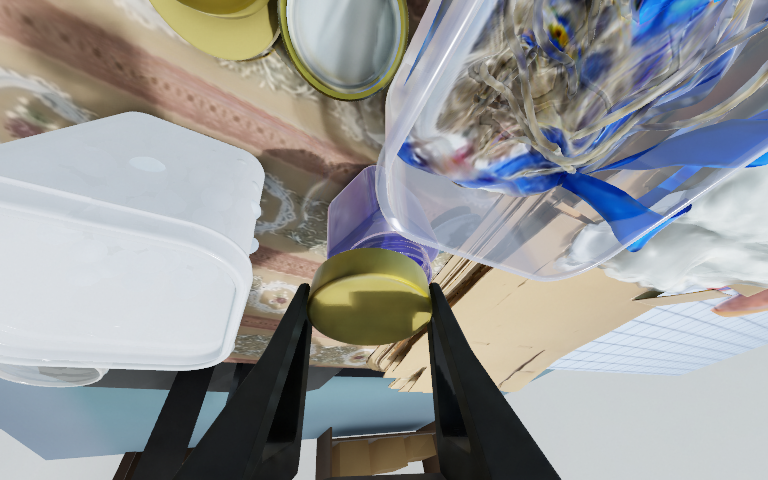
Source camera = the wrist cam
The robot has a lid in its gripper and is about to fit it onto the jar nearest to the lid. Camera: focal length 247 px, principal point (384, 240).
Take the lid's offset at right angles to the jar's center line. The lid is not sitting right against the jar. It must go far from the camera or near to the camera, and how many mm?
Far from the camera, by 19.7 mm.
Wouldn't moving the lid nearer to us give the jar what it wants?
No
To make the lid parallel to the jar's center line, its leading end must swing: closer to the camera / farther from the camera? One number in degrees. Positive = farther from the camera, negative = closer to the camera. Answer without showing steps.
-2
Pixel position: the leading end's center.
(370, 289)
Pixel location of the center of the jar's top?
(390, 282)
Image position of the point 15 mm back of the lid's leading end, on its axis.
(370, 315)
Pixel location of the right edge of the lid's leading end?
(427, 284)
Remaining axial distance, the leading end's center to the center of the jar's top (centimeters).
1.65 cm
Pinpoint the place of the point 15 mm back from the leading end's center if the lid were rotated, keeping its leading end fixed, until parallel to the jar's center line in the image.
(374, 316)
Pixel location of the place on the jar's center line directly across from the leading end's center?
(395, 306)
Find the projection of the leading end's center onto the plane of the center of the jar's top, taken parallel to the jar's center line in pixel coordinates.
(367, 264)
